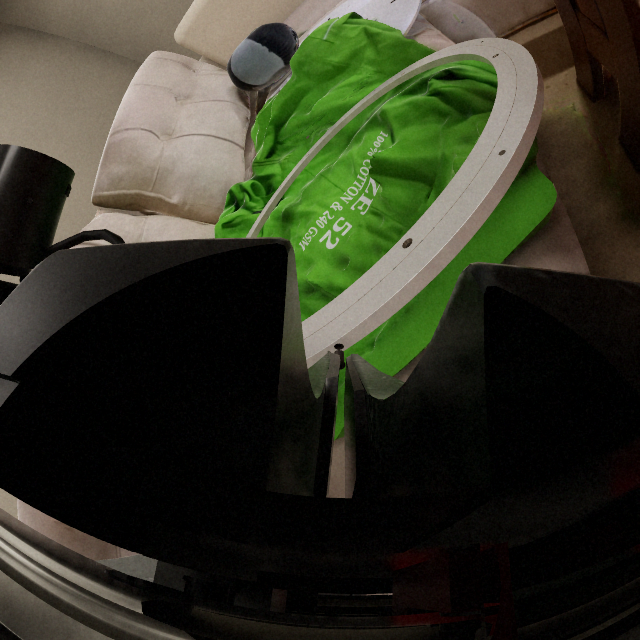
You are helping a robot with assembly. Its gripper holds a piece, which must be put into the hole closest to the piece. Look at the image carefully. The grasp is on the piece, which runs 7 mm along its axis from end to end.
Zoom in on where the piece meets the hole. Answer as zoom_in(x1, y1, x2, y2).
zoom_in(280, 300, 380, 400)
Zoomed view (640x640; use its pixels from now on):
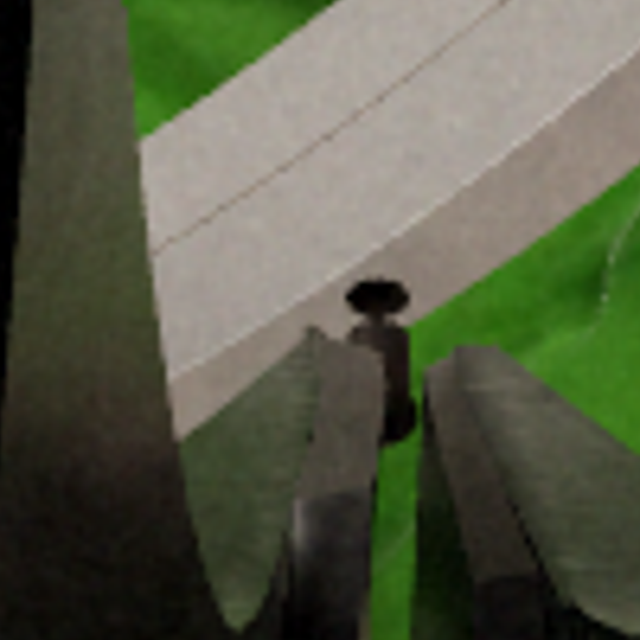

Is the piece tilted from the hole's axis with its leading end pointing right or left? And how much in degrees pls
Can't tell exactly from this view: probably between 9° left and 23° right. I'd look again from closer, or from another side.

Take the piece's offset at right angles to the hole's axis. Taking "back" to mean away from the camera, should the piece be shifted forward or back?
back

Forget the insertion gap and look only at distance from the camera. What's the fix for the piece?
Move it away from the camera.

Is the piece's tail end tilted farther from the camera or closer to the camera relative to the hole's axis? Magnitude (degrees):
Can't tell exactly from this view: somewhere between 11° closer and 22° farther. A closer look or another angle would help.
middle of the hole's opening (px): (378, 298)
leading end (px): (377, 338)
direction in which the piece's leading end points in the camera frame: [0.02, -0.75, 0.66]
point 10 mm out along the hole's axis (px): (380, 414)
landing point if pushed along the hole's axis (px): (375, 241)
